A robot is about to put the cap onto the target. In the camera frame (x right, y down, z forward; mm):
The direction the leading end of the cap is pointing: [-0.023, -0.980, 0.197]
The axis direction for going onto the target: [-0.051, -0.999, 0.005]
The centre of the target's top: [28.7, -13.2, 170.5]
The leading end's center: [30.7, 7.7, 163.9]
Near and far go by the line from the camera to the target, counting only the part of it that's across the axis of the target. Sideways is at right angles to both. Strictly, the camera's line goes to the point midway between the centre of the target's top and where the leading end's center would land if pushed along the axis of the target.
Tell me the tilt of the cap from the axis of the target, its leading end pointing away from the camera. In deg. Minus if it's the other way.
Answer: 11

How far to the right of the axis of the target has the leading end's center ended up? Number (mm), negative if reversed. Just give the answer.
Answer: 2.0

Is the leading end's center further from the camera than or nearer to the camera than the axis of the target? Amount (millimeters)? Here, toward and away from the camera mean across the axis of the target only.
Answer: 6.2 mm nearer

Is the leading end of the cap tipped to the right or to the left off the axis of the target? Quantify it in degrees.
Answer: 0 degrees
